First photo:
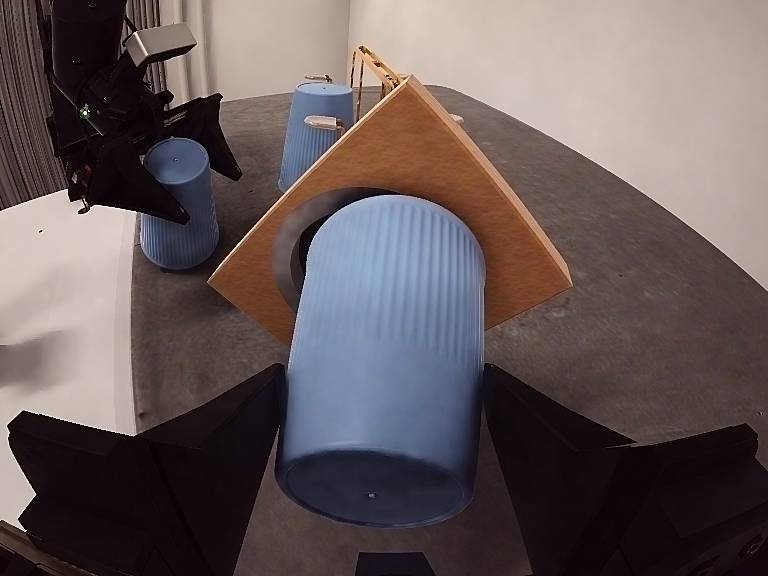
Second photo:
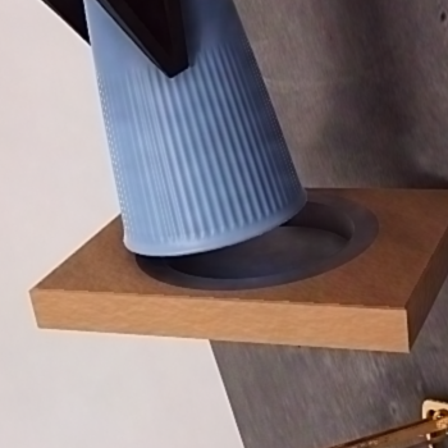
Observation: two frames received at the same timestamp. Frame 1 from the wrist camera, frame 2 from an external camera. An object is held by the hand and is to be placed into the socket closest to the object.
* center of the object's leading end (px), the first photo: [395, 277]
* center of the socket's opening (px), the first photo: [371, 284]
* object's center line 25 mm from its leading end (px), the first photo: [391, 311]
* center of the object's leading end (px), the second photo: [215, 218]
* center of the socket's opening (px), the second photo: [256, 236]
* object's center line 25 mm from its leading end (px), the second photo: [201, 165]
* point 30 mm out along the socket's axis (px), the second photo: [247, 172]
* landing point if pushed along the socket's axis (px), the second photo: [218, 235]
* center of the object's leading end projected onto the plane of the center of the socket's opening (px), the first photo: [397, 266]
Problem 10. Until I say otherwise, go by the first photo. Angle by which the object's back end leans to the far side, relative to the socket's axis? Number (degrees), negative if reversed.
-5
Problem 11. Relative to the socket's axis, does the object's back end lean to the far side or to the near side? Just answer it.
near side
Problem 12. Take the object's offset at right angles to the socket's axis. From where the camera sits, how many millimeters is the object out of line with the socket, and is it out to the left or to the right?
10 mm, to the right
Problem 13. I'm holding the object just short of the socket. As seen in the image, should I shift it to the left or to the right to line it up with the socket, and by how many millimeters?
To the left, 10 mm
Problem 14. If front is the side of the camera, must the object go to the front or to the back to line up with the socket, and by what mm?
To the back, 15 mm.
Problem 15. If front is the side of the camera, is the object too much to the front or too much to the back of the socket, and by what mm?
Too much to the front, 15 mm.
